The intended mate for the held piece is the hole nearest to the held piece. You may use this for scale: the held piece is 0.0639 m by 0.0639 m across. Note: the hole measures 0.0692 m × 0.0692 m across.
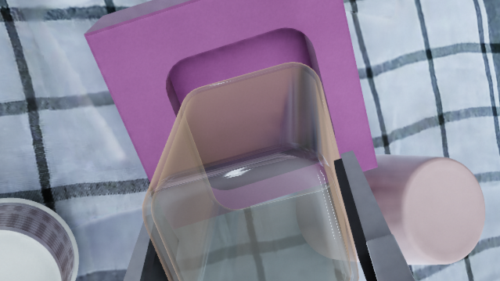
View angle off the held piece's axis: 21°
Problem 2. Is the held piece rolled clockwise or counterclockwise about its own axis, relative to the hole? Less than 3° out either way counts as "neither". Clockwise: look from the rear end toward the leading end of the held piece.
neither
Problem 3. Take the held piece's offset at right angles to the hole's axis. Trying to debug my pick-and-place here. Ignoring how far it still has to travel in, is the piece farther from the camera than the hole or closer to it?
Farther
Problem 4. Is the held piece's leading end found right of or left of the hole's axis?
Right
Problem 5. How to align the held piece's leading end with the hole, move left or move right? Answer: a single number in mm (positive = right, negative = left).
-0.8
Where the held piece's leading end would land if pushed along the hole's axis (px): (260, 131)
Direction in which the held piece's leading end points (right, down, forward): [0.02, -0.39, 0.92]
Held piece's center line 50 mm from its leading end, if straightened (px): (276, 195)
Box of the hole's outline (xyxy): [156, 19, 340, 197]
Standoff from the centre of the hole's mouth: 12.3 mm
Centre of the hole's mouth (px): (254, 114)
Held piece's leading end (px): (262, 141)
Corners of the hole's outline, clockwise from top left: (156, 66), (307, 19), (340, 156), (207, 197)
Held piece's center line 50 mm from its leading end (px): (258, 189)
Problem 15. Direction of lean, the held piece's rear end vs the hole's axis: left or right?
Left
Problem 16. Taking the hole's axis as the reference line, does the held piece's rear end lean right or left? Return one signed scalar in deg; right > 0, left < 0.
-7
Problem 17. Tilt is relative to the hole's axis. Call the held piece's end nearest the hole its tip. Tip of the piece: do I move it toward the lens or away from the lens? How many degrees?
Toward the lens, 4°
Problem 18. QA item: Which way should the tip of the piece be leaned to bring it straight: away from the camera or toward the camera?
The tip should be leaned 4° toward the camera.
